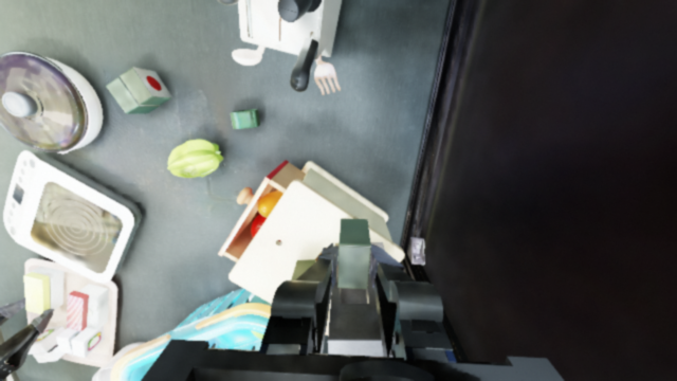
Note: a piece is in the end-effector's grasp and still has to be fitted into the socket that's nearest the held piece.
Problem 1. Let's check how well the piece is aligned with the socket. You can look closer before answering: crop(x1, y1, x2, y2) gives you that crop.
crop(290, 220, 430, 360)
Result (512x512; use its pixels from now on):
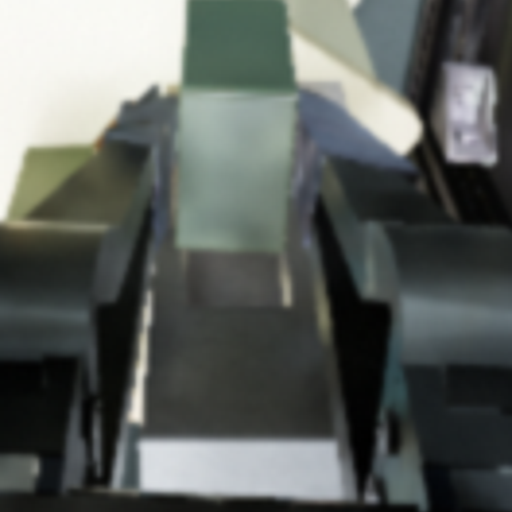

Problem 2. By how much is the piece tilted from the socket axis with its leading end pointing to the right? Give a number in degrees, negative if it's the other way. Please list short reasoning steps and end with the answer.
Leading end at [229, 189]
30 mm back along its center line: [235, 68]
If it were straight, that would be at [227, 63]
The difference has a component of 8.5 px to the right
At about 5.0 px/mm, that's 8.5 / 5.0 = 1.7 mm
Its rear end leans asin(1.7 / 30) = 3° that way, so its leading end points to the left
So: -3

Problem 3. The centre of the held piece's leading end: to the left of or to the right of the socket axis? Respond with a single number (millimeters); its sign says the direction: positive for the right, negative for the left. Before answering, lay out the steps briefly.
Leading end at [229, 189], socket at [233, 242]
Gap along the axis ≈ 19.0 mm
Pushed straight in, it lands at [231, 263]
Its miss has a component of 2.8 px to the left
Scale that way ≈ 4.52 px/mm
Offset = 2.8 / 4.52 = 0.6 mm
So: -0.6

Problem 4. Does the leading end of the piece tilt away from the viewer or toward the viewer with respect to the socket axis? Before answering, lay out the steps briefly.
Leading end at [229, 189]
30 mm back along its center line: [235, 68]
If it were straight, that would be at [227, 63]
The difference has a component of 4.9 px toward the viewer
At about 2.46 px/mm, that's 4.9 / 2.46 = 2.0 mm
Its rear end leans asin(2.0 / 30) = 4° that way, so its leading end points away from the viewer
So: away

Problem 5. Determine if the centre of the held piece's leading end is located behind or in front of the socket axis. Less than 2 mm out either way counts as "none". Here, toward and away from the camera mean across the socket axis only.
in front

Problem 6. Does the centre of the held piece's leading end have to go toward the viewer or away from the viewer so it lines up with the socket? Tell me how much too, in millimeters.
6.9 mm away
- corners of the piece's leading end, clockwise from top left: [183, 132], [275, 136], [285, 257], [175, 252]
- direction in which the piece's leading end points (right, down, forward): [-0.02, 0.93, 0.38]
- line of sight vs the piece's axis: 50°
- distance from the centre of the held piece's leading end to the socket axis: 6.9 mm
